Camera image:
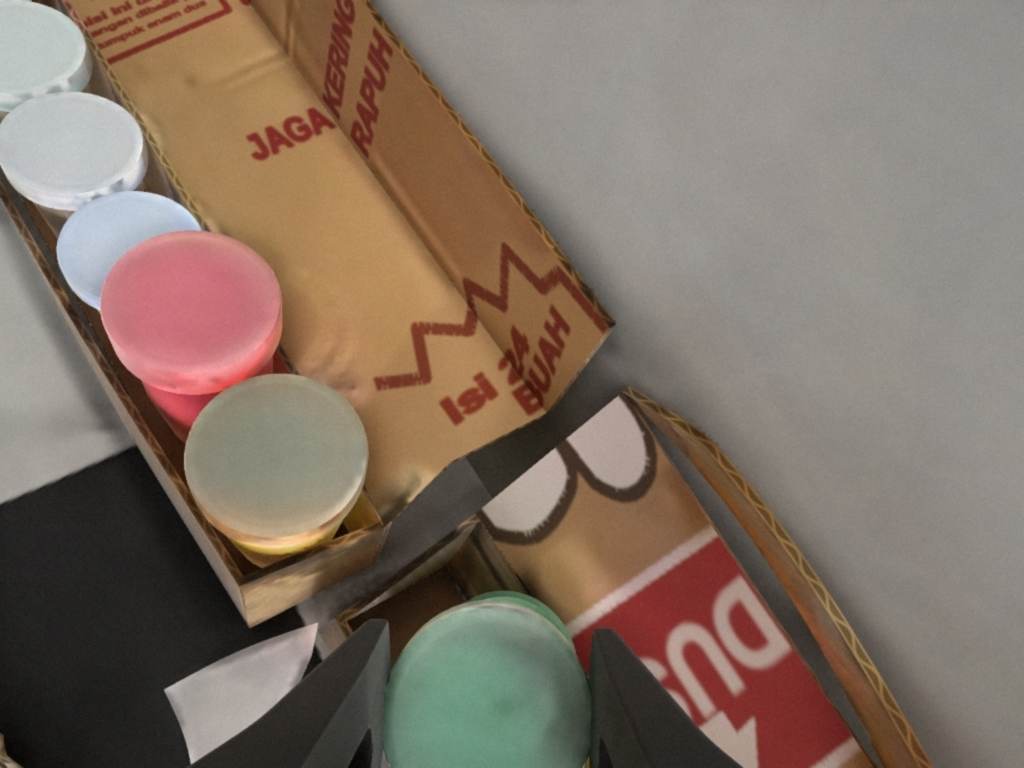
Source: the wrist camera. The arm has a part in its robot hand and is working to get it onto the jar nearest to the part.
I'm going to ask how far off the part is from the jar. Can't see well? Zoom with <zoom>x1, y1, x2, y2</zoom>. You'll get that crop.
<zoom>190, 348, 610, 768</zoom>
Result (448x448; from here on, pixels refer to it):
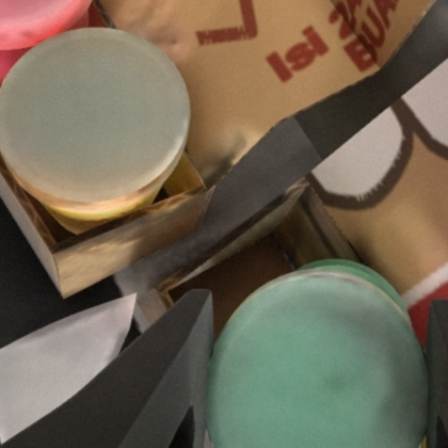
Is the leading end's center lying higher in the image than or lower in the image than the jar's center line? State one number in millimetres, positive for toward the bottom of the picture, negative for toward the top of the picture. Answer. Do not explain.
5.9
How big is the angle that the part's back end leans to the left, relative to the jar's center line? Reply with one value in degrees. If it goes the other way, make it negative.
13
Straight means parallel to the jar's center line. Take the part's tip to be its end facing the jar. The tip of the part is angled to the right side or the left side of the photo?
It is angled to the right side.
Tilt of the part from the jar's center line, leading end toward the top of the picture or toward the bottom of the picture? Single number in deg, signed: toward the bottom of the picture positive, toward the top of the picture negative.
-17
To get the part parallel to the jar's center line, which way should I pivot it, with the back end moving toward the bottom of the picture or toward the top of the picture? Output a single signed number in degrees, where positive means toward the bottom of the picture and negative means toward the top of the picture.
-17
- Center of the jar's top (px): (337, 341)
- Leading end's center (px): (318, 378)
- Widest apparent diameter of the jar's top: 172 px
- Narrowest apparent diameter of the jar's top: 156 px
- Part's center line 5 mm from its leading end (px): (317, 387)
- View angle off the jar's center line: 15°
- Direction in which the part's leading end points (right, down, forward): [-0.02, 0.17, 0.99]
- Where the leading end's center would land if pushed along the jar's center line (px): (307, 381)
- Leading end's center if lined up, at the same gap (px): (349, 335)
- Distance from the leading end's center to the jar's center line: 7.5 mm
